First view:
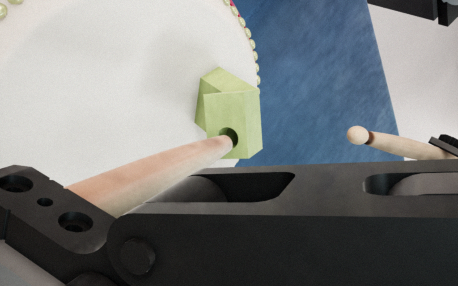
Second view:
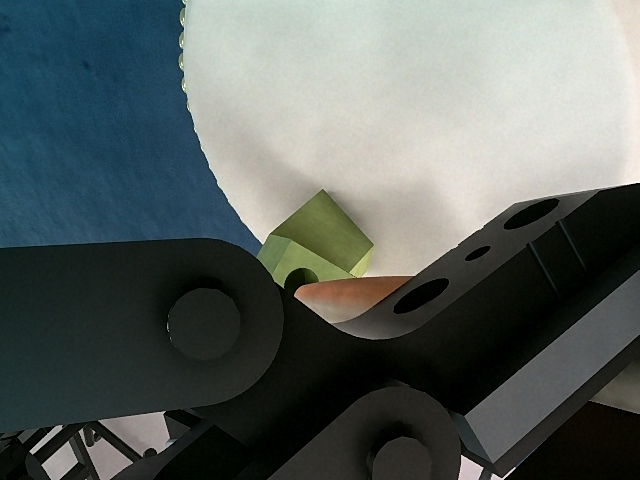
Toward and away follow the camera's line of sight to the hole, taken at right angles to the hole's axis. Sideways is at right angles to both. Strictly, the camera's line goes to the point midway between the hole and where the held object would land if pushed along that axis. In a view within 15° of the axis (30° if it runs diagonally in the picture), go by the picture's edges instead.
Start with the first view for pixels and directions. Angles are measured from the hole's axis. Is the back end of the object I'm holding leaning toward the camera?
No.

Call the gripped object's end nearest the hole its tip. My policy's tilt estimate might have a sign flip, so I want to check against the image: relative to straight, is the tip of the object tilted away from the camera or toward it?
The tip is tilted toward the camera.

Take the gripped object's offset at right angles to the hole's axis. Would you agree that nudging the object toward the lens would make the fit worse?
Yes

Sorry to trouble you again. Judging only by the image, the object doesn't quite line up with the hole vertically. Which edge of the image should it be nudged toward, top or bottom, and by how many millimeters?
Top, 1.9 mm

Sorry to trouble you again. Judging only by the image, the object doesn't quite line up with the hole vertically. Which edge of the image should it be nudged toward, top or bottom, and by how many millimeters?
Top, 1.9 mm

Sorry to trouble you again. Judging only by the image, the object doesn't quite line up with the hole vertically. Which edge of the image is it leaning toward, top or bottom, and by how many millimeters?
Bottom, 1.9 mm
